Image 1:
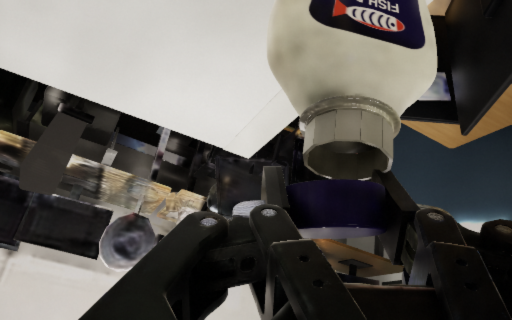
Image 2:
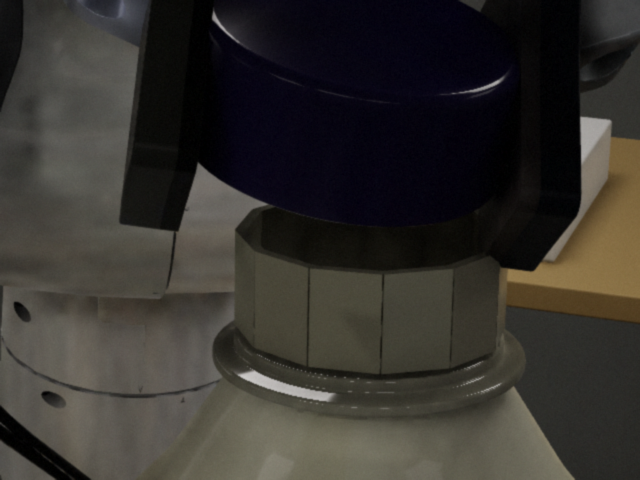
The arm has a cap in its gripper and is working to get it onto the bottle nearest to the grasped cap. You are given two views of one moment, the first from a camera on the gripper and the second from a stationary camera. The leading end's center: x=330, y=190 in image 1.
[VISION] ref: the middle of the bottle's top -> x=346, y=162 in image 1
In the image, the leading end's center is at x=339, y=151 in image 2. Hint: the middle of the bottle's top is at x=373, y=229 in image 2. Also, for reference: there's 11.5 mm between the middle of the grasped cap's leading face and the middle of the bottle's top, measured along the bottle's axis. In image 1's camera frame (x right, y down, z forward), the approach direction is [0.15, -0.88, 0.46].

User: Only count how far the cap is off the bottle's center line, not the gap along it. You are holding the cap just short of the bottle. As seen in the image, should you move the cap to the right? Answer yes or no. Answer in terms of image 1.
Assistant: Yes
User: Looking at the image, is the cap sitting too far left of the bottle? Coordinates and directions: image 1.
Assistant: Yes
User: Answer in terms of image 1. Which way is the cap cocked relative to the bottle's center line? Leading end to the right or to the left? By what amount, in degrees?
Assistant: Left, 6°
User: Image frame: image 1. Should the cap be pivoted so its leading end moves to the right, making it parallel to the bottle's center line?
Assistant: Yes
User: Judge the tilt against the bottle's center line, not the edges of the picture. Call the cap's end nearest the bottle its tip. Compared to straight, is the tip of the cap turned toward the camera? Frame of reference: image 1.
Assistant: Yes
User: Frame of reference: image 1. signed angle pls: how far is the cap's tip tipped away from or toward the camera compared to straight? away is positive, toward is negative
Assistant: -12°
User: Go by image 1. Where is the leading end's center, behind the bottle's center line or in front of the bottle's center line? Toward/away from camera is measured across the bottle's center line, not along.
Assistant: Behind
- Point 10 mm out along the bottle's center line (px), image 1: x=345, y=184
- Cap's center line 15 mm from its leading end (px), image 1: x=331, y=228
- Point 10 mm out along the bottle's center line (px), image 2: x=375, y=154
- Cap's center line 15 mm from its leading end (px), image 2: x=360, y=42
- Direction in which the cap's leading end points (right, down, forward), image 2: [-0.17, 0.87, 0.47]
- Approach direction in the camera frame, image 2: [-0.02, 0.95, 0.31]
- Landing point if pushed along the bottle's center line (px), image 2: x=337, y=238
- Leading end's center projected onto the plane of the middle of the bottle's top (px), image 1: x=332, y=164
